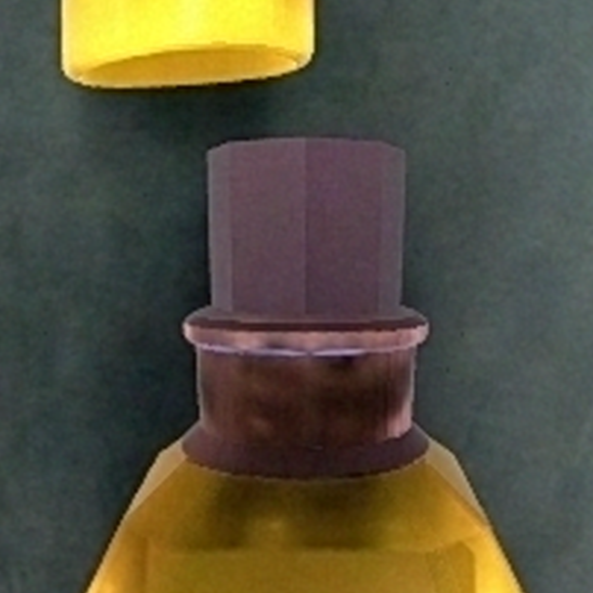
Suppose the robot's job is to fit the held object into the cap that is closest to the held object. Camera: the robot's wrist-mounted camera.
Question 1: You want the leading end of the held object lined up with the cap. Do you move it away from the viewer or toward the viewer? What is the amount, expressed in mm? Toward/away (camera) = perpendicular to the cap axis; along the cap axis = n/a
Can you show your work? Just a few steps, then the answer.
Leading end at x=306, y=146, cap at x=187, y=68
Gap along the axis ≈ 11.3 mm
Pushed straight in, it lands at x=306, y=65
Its miss has a component of 0.8 px away from the viewer
Scale that way ≈ 1.31 px/mm
Offset = 0.8 / 1.31 = 0.6 mm
=> Toward, 0.6 mm
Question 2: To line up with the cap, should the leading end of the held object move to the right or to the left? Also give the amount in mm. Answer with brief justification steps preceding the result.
Leading end at x=306, y=146, cap at x=187, y=68
Gap along the axis ≈ 11.3 mm
Pushed straight in, it lands at x=306, y=65
Its miss has a component of 119.2 px to the right
Scale that way ≈ 8.4 px/mm
Offset = 119.2 / 8.4 = 14.2 mm
=> Left, 14.2 mm
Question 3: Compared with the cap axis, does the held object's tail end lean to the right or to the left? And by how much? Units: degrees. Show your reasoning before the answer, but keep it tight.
Leading end at x=306, y=146
50 mm back along its center line: x=305, y=495
If it were straight, that would be at x=306, y=493
The difference has a component of 1.7 px to the left
At about 6.89 px/mm, that's 1.7 / 6.89 = 0.2 mm
Its tail end leans asin(0.2 / 50) = 0° that way
=> 0°
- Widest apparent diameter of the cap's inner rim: 214 px
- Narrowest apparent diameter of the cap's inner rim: 34 px
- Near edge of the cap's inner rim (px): x=178, y=50
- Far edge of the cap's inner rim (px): x=194, y=83
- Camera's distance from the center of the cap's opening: 10.4 cm
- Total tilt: 1°
